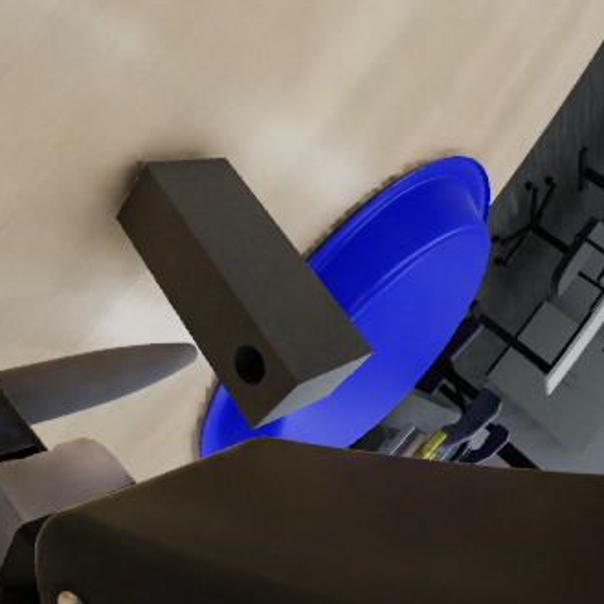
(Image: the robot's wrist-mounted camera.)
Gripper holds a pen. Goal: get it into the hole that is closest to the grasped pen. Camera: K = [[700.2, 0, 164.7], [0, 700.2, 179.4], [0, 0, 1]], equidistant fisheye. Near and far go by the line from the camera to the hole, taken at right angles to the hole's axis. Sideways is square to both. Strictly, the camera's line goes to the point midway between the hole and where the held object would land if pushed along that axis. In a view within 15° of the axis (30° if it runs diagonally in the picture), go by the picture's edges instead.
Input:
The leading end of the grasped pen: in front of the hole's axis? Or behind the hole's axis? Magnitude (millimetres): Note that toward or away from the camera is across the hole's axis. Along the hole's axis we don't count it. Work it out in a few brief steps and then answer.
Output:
Leading end at (191, 352), hole at (249, 364)
Gap along the axis ≈ 22.3 mm
Pushed straight in, it lands at (262, 330)
Its miss has a component of 23.6 px toward the viewer
Scale that way ≈ 2.99 px/mm
Offset = 23.6 / 2.99 = 7.9 mm
So: 7.9 mm in front
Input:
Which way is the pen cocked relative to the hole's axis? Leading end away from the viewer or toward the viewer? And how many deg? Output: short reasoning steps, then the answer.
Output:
Leading end at (191, 352)
30 mm back along its center line: (86, 381)
If it were straight, that would be at (71, 385)
The difference has a component of 13.8 px toward the viewer
At about 2.74 px/mm, that's 13.8 / 2.74 = 5.0 mm
Its back end leans asin(5.0 / 30) = 10° that way, so its leading end points away from the viewer
So: 10° away
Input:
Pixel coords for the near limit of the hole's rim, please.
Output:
(263, 360)
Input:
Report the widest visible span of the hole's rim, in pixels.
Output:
41
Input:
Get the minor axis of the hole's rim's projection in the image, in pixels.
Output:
29
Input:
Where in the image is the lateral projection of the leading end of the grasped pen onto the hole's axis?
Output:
(179, 388)
